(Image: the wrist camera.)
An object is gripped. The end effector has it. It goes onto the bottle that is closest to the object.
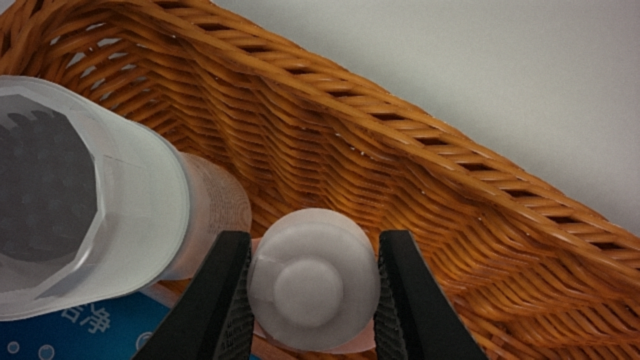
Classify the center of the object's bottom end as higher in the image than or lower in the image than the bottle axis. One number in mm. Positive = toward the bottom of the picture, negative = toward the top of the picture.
-9.5
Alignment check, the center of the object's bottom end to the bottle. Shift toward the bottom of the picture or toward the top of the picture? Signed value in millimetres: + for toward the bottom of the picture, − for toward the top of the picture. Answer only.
9.5
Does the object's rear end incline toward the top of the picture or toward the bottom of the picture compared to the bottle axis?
down
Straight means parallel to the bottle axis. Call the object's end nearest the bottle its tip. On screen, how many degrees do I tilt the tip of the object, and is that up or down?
15°, down
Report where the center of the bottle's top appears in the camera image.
[298, 307]
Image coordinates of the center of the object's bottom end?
[315, 265]
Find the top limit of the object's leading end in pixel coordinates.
[315, 206]
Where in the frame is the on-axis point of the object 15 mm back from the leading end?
[313, 290]
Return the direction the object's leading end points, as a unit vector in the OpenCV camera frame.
[0.02, -0.16, 0.99]
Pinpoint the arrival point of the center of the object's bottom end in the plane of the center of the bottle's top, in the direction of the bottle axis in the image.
[316, 264]
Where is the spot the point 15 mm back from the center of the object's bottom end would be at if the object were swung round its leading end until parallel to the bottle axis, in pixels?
[312, 269]
